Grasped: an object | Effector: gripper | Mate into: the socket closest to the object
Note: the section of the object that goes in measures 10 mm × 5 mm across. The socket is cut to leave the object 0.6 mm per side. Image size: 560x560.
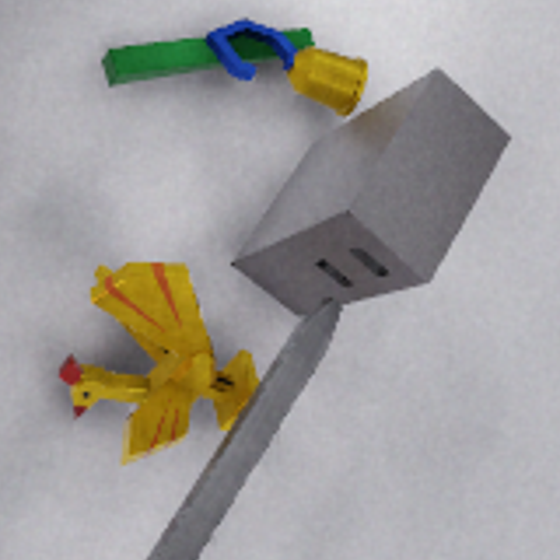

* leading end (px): [334, 302]
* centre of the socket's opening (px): [334, 273]
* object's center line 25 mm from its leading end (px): [291, 370]
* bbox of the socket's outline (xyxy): [313, 259, 354, 287]
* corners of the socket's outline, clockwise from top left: [313, 263], [324, 259], [354, 284], [343, 287]
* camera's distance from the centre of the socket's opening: 25.5 cm
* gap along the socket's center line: 8 mm
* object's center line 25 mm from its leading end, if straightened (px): [288, 375]
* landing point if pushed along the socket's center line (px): [348, 279]
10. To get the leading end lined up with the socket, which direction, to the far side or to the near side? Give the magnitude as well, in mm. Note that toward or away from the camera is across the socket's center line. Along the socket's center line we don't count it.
Hard to tell from this view: probably between 5 mm to the near side and 6 mm to the far side. A closer look or another angle would help.
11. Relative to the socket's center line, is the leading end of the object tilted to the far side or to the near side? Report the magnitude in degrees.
9° to the far side
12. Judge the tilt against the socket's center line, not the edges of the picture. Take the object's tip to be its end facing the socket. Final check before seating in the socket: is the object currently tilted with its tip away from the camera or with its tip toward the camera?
It is tilted with its tip 9° away from the camera.
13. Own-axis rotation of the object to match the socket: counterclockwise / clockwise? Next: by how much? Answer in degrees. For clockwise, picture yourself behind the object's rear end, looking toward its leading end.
Unclear from this view: probably between 10° clockwise and 34° counterclockwise. A closer look or another angle would help.
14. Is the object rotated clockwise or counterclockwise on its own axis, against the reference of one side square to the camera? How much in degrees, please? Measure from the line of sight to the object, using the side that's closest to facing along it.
Can't tell exactly from this view: probably between 34° clockwise and 11° counterclockwise. A closer look or another angle would help.
